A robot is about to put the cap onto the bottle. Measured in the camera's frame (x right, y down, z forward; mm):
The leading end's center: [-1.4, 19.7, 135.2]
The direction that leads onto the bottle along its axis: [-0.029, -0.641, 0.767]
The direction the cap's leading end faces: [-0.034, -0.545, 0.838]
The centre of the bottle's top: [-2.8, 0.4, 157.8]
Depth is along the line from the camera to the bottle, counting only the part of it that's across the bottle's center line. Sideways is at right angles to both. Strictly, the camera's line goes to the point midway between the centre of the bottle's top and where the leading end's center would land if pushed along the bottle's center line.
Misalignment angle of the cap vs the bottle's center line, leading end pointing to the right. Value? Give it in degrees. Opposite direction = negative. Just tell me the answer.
0
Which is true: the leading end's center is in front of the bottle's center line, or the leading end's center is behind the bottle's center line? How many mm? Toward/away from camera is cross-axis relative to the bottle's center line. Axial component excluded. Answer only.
0 mm
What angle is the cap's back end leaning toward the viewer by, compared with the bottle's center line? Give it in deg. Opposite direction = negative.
7
